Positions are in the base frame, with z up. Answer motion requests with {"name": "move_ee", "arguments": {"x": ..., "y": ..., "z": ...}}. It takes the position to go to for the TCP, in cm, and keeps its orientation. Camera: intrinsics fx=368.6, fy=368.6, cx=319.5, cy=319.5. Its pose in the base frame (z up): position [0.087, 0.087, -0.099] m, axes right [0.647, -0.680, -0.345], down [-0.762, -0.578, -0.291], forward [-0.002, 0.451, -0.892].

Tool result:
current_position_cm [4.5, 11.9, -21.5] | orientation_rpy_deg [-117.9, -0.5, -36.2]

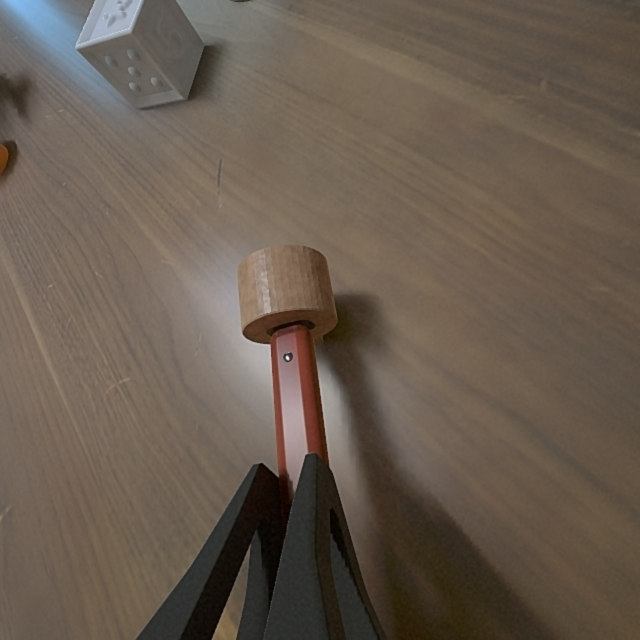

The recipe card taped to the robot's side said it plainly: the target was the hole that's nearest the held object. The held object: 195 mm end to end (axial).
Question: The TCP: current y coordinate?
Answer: 11.9 cm

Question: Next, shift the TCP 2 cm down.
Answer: {"name": "move_ee", "arguments": {"x": 4.5, "y": 11.9, "z": -23.5}}

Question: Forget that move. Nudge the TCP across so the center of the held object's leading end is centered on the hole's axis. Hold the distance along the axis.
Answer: {"name": "move_ee", "arguments": {"x": 4.4, "y": 12.0, "z": -21.7}}

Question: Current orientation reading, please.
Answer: [-117.9, -0.5, -36.2]
